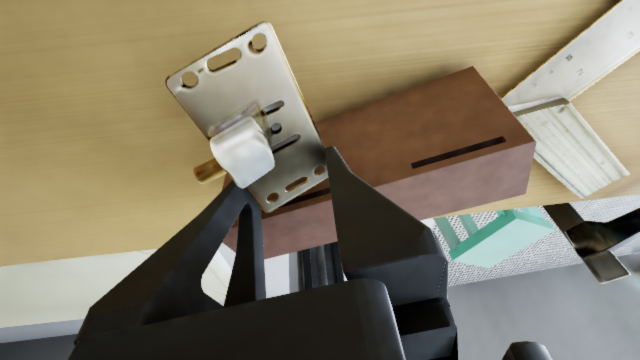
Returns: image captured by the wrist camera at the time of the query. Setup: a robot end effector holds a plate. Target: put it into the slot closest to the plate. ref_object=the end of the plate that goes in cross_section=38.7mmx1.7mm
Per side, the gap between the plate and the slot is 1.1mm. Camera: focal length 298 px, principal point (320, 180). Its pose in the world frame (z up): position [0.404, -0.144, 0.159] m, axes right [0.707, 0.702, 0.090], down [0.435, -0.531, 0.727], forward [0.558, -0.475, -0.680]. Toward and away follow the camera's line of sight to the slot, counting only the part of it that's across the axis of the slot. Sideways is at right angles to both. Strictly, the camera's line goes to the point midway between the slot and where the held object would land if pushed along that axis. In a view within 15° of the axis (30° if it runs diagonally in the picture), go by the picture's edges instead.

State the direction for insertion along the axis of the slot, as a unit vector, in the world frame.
[0.92, -0.40, 0.00]
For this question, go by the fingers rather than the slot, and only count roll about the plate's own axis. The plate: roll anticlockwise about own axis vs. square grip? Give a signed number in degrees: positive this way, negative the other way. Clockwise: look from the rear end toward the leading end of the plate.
19.6
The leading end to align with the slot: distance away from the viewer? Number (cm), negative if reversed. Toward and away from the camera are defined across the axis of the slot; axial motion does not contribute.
0.81
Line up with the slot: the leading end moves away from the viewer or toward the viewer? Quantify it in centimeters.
Away, 0.81 cm
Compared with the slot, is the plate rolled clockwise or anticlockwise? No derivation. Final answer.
Anticlockwise
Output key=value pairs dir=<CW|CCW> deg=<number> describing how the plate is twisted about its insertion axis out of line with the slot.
dir=CCW deg=22.1
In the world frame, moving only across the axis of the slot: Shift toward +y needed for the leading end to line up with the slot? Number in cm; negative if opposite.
-0.58
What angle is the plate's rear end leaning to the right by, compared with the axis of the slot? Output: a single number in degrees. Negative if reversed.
4.0
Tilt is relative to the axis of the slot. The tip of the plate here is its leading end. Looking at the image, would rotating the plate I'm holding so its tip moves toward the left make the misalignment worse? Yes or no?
Yes
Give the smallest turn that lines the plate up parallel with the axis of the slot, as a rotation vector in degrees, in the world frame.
[1, 1, 4]
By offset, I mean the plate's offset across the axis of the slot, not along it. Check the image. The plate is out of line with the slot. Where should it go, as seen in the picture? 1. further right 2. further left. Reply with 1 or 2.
2
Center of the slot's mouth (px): (296, 199)
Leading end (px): (300, 193)
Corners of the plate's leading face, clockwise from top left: (266, 211), (332, 174), (334, 176), (267, 214)
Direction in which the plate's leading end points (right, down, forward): [0.30, 0.65, 0.70]
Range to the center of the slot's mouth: 15.5 cm
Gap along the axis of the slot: 1.00 cm
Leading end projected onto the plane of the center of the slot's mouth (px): (308, 205)
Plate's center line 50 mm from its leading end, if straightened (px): (243, 112)
